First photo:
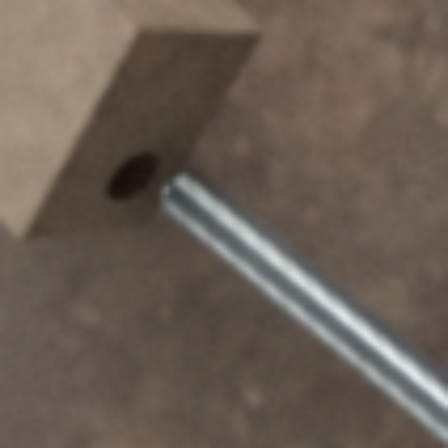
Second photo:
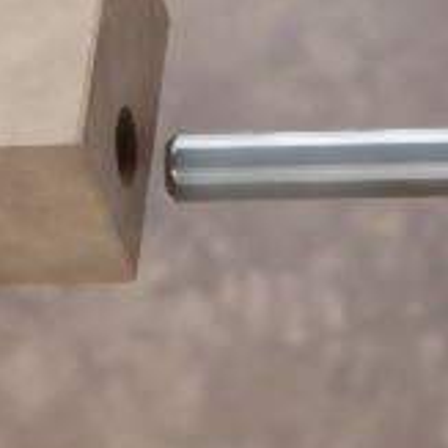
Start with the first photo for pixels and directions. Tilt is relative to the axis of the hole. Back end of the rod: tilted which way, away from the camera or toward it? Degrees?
Away from the camera, 3.6°

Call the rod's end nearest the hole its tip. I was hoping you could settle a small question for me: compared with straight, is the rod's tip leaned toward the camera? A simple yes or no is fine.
Yes

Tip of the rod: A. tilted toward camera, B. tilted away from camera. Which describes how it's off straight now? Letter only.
A

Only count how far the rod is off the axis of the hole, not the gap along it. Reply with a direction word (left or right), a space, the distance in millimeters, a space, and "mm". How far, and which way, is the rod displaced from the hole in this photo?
right 3.4 mm

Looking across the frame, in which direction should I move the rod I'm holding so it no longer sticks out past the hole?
To the left.

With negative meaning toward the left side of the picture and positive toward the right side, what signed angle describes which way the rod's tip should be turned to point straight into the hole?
+7.2°

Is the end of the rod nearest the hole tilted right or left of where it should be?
left

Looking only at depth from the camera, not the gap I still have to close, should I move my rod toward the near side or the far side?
Toward the near side.

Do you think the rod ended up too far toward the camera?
No
